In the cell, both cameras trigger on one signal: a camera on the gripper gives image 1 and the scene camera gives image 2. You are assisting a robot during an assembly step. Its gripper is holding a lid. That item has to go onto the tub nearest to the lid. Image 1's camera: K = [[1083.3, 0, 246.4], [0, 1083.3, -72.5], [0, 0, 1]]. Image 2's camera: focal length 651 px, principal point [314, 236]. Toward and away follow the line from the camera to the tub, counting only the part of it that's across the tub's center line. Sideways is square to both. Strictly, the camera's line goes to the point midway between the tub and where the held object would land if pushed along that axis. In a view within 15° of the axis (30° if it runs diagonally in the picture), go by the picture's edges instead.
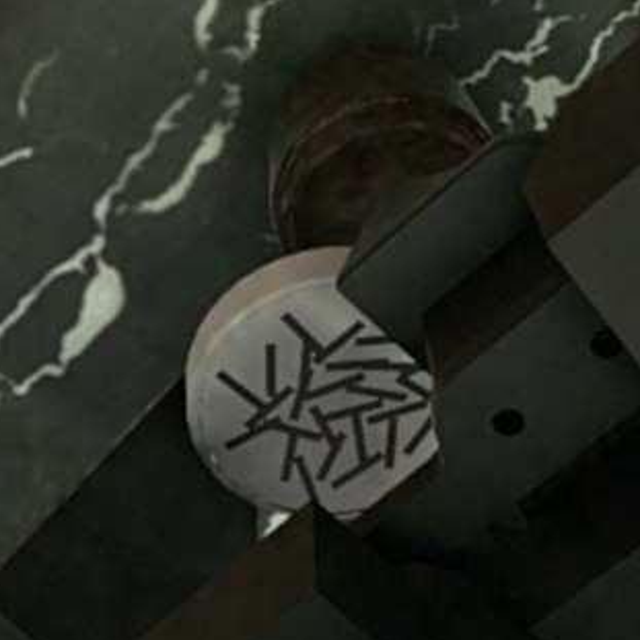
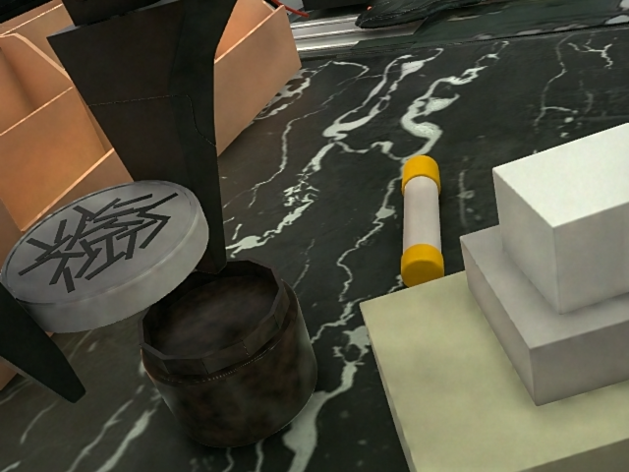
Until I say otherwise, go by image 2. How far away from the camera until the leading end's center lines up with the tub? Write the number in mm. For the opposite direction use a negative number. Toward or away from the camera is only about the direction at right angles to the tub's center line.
5
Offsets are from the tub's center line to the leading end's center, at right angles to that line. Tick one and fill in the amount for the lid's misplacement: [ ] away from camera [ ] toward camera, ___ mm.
Toward camera, 5 mm
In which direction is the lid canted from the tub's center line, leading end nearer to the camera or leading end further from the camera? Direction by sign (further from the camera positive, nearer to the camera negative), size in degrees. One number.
3
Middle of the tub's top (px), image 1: [397, 224]
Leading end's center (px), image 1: [333, 368]
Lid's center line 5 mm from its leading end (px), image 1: [337, 391]
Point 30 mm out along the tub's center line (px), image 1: [428, 329]
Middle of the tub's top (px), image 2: [209, 304]
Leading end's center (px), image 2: [113, 262]
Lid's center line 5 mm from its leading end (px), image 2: [105, 245]
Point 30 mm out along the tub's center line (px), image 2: [168, 213]
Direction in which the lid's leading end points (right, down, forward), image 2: [0.23, 0.79, 0.56]
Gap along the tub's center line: 27 mm
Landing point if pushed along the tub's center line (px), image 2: [156, 342]
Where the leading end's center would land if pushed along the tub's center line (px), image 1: [318, 271]
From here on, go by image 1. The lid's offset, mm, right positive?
-16 mm
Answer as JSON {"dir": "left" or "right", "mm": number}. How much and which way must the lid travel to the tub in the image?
{"dir": "right", "mm": 16}
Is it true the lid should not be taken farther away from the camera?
Yes
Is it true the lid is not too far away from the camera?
No
